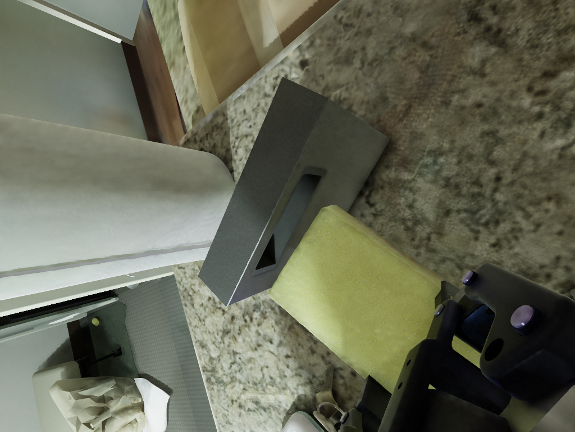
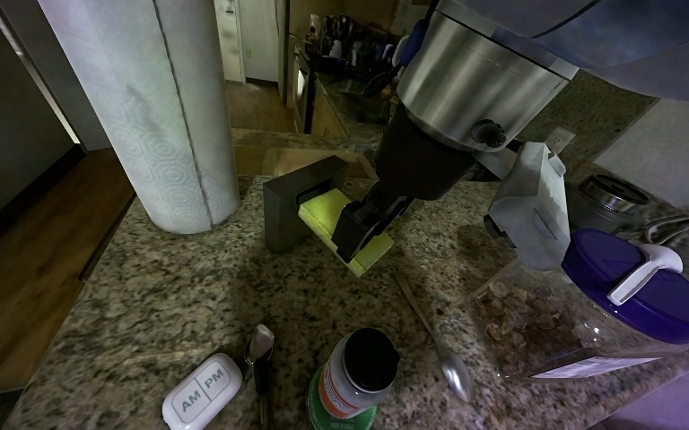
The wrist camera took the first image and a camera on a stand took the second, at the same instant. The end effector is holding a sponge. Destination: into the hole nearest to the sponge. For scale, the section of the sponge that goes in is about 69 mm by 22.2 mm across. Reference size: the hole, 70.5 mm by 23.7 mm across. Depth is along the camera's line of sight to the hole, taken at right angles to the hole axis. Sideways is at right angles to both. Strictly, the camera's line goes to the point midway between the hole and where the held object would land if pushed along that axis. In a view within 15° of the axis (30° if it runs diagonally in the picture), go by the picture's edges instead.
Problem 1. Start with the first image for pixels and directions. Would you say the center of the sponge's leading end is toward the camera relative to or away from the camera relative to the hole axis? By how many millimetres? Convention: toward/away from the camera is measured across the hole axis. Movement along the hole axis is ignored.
away, 4.1 mm
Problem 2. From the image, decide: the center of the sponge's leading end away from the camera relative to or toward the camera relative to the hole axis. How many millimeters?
away, 4.1 mm
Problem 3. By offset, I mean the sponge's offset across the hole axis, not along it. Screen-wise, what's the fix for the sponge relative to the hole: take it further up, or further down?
Take it further up on the screen.
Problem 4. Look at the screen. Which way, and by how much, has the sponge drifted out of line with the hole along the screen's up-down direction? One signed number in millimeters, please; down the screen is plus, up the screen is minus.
+8.5 mm
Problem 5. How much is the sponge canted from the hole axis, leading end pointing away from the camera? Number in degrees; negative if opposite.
-8.6
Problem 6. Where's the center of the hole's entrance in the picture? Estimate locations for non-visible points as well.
(287, 223)
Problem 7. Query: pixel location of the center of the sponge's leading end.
(298, 249)
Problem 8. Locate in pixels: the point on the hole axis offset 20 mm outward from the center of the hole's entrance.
(311, 241)
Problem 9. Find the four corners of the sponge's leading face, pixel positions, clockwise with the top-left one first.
(319, 206), (331, 202), (281, 283), (265, 294)
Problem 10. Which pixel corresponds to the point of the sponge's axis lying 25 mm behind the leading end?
(330, 274)
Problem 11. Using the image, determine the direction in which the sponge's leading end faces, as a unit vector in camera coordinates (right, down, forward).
[-0.77, -0.57, 0.30]
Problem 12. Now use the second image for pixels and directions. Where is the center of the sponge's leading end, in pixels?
(317, 200)
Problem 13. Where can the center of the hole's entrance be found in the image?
(314, 192)
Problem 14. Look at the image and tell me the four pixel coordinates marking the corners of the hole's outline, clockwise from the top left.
(296, 194), (331, 177), (329, 189), (295, 208)
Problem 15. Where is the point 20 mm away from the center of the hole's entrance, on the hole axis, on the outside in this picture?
(324, 199)
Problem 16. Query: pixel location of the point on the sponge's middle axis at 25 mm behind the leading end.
(329, 211)
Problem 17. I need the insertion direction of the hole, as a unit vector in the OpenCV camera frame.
[-0.76, -0.54, 0.35]
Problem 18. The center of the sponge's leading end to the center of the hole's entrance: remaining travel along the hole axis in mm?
14.9 mm
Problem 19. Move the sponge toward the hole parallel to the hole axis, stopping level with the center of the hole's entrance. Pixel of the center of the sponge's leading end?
(309, 194)
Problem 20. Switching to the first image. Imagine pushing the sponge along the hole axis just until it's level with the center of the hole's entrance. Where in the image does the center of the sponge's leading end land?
(281, 235)
